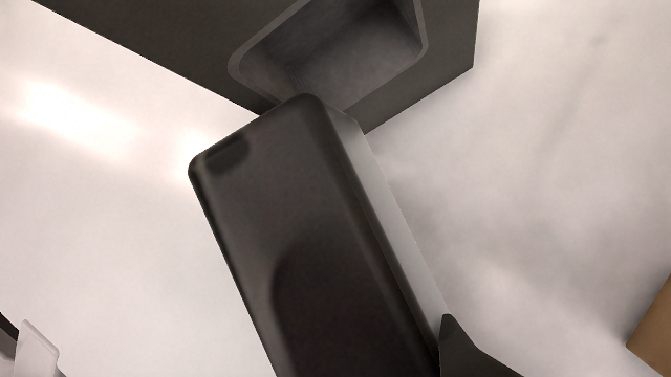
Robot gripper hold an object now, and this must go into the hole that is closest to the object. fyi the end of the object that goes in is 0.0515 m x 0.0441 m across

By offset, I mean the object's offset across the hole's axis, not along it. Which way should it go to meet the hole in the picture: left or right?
Right
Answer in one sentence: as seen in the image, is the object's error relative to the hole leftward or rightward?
Its error is leftward.
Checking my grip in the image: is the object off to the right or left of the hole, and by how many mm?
Left, 29.5 mm
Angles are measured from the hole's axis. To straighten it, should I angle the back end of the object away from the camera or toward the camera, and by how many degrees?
Toward the camera, 10 degrees
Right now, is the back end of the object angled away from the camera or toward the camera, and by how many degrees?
Away from the camera, 10 degrees
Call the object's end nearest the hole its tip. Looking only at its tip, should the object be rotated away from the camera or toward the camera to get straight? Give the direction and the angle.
Away from the camera, 10°
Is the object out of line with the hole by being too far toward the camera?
No
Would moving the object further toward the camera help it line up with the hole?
Yes
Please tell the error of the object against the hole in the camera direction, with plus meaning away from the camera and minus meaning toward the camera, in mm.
+7.7 mm
